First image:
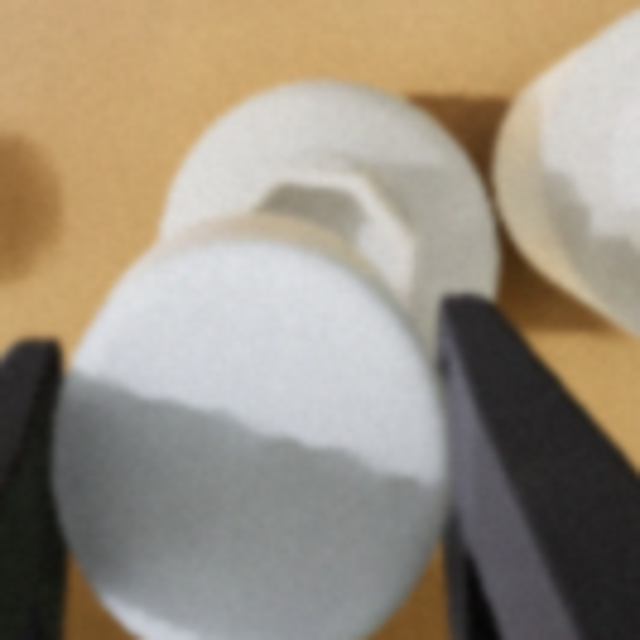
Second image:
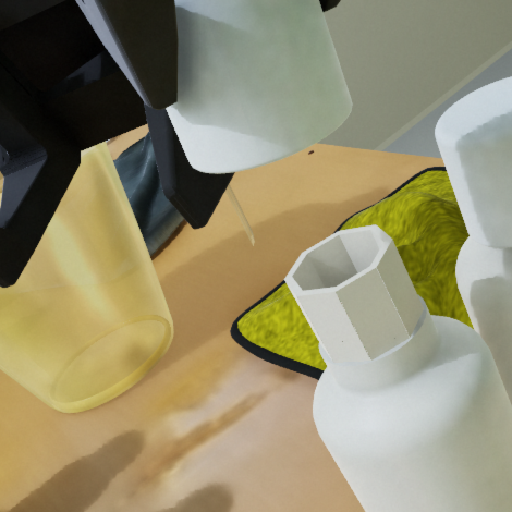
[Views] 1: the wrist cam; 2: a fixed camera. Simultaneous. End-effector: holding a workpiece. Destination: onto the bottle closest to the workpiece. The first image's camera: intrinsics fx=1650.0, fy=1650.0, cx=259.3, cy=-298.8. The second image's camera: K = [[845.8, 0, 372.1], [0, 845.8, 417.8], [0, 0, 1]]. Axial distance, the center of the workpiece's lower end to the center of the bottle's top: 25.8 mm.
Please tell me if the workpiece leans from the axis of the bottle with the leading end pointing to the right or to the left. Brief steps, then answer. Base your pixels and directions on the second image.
Leading end at (271, 133)
10 mm back along its center line: (245, 64)
If it were straight, that would be at (238, 67)
The difference has a component of 7.2 px to the right
At about 7.23 px/mm, that's 7.2 / 7.23 = 1.0 mm
Its tail end leans asin(1.0 / 10) = 6° that way, so its leading end points to the left
So: Left
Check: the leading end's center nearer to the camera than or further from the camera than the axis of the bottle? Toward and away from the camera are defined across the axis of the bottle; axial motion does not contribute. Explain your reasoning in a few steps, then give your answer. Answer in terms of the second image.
Leading end at (271, 133), bottle at (337, 258)
Gap along the axis ≈ 25.8 mm
Pushed straight on, it lands at (341, 275)
Its miss has a component of 16.6 px nearer to the camera
Scale that way ≈ 2.83 px/mm
Offset = 16.6 / 2.83 = 5.9 mm
So: Nearer
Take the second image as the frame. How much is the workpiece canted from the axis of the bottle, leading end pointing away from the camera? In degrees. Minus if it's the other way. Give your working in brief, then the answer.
Leading end at (271, 133)
10 mm back along its center line: (245, 64)
If it were straight, that would be at (238, 67)
The difference has a component of 0.3 px further from the camera
At about 1.91 px/mm, that's 0.3 / 1.91 = 0.2 mm
Its tail end leans asin(0.2 / 10) = 1° that way, so its leading end points nearer to the camera
So: -1
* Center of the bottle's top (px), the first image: (306, 278)
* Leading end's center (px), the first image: (253, 390)
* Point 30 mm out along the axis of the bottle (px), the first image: (276, 317)
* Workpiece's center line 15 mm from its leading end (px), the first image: (253, 429)
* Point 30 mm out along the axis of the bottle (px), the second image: (256, 94)
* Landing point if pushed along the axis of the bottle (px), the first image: (282, 343)
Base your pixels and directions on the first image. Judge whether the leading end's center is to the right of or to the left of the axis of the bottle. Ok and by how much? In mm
2.1 mm left
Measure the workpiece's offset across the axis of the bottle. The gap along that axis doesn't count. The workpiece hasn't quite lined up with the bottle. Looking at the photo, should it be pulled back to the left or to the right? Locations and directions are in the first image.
It should be pulled back to the right.
